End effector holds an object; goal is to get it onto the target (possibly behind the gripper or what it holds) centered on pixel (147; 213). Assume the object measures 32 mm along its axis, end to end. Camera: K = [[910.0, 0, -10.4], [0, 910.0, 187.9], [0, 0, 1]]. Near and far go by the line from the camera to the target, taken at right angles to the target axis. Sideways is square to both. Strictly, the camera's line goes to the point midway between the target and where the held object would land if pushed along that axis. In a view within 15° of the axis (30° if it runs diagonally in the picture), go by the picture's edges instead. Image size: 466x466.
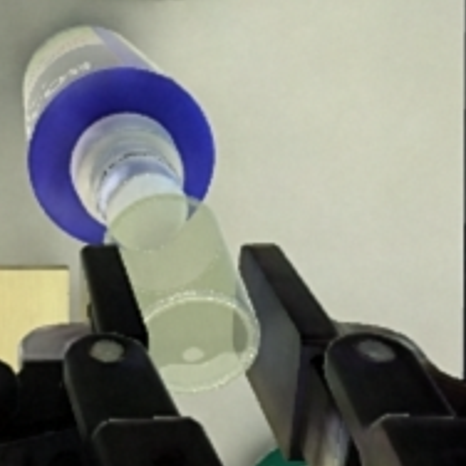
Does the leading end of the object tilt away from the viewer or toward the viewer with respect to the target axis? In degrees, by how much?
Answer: Toward, 12 degrees
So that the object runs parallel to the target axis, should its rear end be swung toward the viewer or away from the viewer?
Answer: Toward
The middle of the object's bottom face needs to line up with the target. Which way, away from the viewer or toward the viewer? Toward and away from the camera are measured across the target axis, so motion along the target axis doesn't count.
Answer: Toward
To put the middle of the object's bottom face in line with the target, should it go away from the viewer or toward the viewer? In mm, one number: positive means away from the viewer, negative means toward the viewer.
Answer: -2.2
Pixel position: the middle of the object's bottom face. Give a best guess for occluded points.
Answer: (163, 245)
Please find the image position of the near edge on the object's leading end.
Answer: (138, 199)
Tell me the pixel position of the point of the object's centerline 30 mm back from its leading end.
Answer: (191, 339)
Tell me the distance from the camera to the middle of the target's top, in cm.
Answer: 19.9 cm
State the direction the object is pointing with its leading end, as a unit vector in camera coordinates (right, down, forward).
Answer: [0.00, -0.48, 0.88]
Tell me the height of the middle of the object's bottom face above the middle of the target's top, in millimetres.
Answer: 15.4 mm
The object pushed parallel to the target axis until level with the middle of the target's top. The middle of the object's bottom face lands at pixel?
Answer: (151, 222)
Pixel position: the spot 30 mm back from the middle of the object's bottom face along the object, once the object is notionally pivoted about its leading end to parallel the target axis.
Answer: (192, 302)
